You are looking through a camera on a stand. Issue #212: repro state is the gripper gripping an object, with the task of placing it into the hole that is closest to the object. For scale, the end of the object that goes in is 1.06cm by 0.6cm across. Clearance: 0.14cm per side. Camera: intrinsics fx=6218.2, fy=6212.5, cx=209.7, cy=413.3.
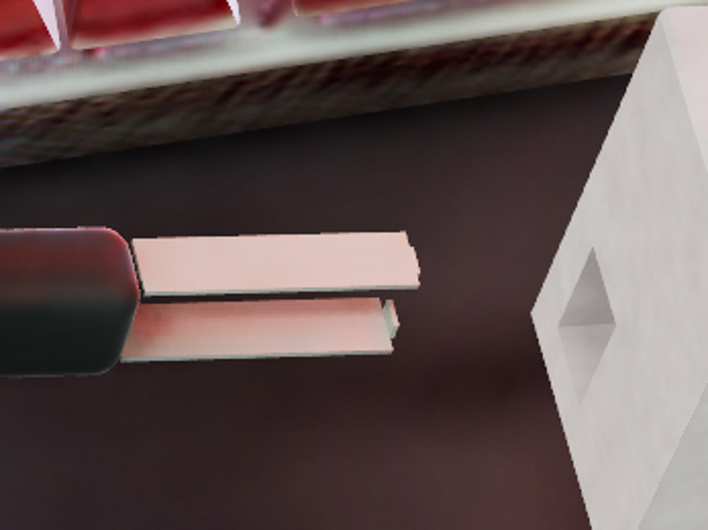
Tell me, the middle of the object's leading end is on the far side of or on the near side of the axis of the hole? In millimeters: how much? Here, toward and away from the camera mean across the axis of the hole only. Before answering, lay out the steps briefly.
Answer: Leading end at (403, 292), hole at (586, 326)
Gap along the axis ≈ 15.4 mm
Pushed straight in, it lands at (562, 282)
Its miss has a component of 21.3 px to the far side
Scale that way ≈ 3.65 px/mm
Offset = 21.3 / 3.65 = 5.8 mm
=> 5.8 mm to the far side
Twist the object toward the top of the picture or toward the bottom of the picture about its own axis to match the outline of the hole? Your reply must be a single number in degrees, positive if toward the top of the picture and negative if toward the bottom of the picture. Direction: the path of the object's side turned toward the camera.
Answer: -2
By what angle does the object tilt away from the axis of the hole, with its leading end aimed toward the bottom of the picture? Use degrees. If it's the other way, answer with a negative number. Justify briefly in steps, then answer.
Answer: Leading end at (403, 292)
30 mm back along its center line: (89, 301)
If it were straight, that would be at (88, 313)
The difference has a component of 11.4 px toward the top of the picture
At about 11.05 px/mm, that's 11.4 / 11.05 = 1.0 mm
Its tail end leans asin(1.0 / 30) = 2° that way, so its leading end points toward the bottom of the picture
=> 2
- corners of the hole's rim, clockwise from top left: (592, 245), (616, 325), (579, 406), (557, 327)
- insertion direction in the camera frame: [0.96, -0.07, 0.28]
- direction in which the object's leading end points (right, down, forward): [0.96, -0.03, 0.29]
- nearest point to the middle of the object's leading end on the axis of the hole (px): (426, 337)
